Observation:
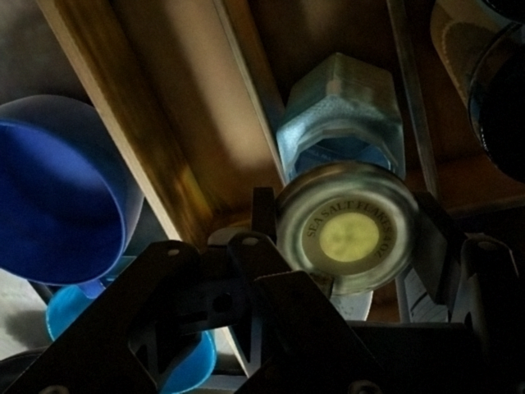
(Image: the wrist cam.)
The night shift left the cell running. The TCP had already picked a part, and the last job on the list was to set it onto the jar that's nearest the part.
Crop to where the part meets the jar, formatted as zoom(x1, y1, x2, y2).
zoom(190, 100, 460, 370)
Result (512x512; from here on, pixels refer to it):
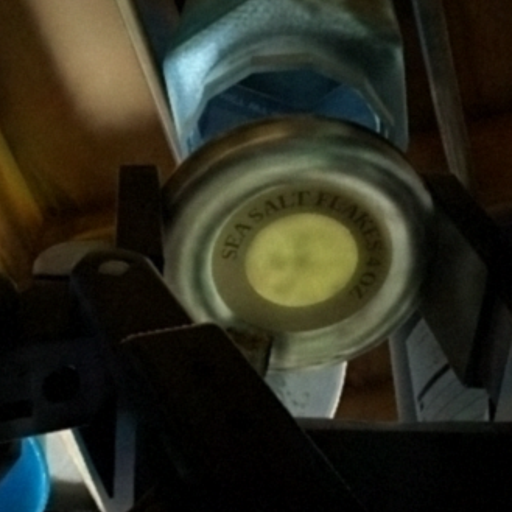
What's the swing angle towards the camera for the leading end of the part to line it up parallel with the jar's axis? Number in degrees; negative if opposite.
3
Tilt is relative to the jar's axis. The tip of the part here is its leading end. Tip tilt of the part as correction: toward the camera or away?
As correction, the tip should be tilted 3° toward the camera.
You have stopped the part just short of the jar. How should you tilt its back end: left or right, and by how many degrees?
Left, 10°
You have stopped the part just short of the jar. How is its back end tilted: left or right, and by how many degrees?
Right, 10°
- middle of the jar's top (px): (286, 158)
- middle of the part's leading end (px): (288, 242)
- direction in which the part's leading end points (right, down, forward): [-0.02, -0.50, 0.87]
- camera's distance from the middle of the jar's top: 18.7 cm
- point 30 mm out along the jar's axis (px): (285, 250)
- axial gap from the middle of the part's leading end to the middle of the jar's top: 27 mm
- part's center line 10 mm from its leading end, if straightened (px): (287, 278)
